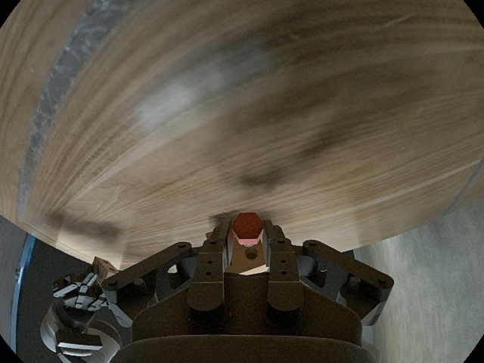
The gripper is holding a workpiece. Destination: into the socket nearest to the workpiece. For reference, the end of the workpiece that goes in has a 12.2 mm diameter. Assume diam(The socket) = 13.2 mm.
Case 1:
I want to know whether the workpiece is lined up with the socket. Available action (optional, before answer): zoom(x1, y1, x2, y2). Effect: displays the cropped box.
zoom(190, 190, 290, 290)
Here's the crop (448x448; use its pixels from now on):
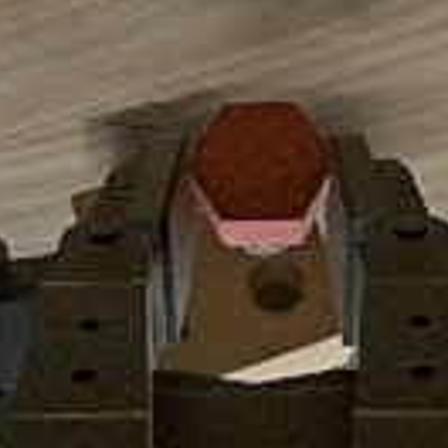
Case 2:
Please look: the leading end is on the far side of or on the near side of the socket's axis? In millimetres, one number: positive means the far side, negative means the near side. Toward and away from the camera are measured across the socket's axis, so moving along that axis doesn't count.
3.6
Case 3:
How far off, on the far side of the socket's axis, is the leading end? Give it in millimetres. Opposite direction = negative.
3.6
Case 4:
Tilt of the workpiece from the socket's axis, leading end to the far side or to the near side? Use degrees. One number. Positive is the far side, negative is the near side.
0
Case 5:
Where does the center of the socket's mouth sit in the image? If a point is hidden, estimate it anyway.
[276, 285]
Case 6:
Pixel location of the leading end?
[264, 228]
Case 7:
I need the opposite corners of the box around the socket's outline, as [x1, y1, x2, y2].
[247, 259, 304, 313]
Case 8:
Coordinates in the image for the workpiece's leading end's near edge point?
[264, 256]
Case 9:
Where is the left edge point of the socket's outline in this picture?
[247, 285]
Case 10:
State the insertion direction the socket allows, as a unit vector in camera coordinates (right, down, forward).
[0.04, 0.59, 0.80]
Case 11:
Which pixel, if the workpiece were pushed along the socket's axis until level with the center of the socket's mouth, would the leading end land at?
[265, 271]
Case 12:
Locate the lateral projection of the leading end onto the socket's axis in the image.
[276, 245]
